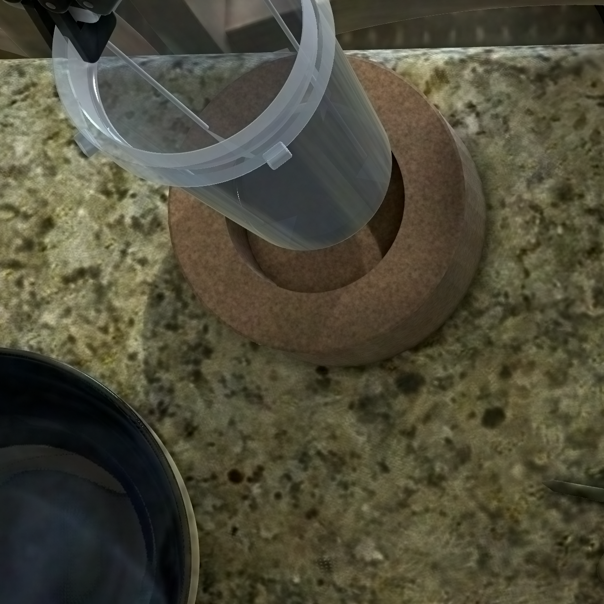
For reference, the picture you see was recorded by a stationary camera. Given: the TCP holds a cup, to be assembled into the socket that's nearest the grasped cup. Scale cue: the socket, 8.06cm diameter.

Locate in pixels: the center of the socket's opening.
(313, 201)
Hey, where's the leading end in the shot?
(312, 171)
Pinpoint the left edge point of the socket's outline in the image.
(224, 205)
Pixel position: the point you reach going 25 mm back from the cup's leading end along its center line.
(295, 153)
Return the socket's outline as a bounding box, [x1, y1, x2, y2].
[224, 110, 404, 292]
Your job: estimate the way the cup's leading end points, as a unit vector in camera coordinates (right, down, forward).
[0.30, 0.25, 0.92]
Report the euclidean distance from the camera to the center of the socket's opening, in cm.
90.9 cm
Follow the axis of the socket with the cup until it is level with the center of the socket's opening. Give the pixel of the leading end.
(318, 176)
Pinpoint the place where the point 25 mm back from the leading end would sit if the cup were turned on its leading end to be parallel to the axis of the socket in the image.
(298, 160)
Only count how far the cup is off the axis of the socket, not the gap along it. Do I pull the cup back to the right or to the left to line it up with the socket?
left
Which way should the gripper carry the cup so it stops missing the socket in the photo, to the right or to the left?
It should carry it to the left.
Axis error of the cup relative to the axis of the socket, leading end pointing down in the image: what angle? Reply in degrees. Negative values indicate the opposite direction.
7
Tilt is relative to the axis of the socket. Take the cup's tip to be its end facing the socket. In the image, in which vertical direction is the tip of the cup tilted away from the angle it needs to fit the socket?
Down
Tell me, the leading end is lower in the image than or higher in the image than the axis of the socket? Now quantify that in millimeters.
11.0 mm higher
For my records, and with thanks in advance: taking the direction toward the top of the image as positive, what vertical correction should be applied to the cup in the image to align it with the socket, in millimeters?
-11.0 mm
